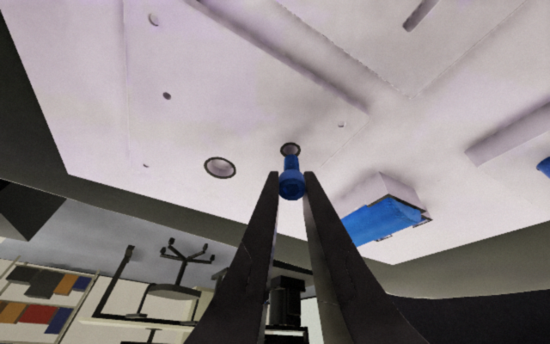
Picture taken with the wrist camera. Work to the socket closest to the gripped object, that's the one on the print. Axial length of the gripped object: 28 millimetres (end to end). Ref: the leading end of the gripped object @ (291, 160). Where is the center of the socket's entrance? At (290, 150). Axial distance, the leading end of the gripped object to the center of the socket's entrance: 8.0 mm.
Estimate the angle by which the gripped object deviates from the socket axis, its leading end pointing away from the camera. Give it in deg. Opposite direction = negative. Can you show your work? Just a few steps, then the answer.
If it were straight, the gripped object would be seen about 45° from end-on
It's seen about 29° from end-on
Its back end leans 45 - 29 = 16° closer to the camera, so its leading end points farther from the camera
Answer: +16
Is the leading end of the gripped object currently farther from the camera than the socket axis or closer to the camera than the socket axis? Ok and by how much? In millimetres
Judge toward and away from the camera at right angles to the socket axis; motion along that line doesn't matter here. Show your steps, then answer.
Leading end at (291, 160), socket at (290, 150)
Gap along the axis ≈ 8.0 mm
Pushed straight in, it lands at (291, 150)
Its miss has a component of 0.0 px farther from the camera
Scale that way ≈ 1.26 px/mm
Offset = 0.0 / 1.26 = 0.0 mm
Answer: 0.0 mm
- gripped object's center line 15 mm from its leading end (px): (291, 174)
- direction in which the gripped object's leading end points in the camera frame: [0.06, -0.53, 0.85]
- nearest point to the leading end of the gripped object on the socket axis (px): (290, 160)
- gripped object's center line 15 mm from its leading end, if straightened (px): (291, 180)
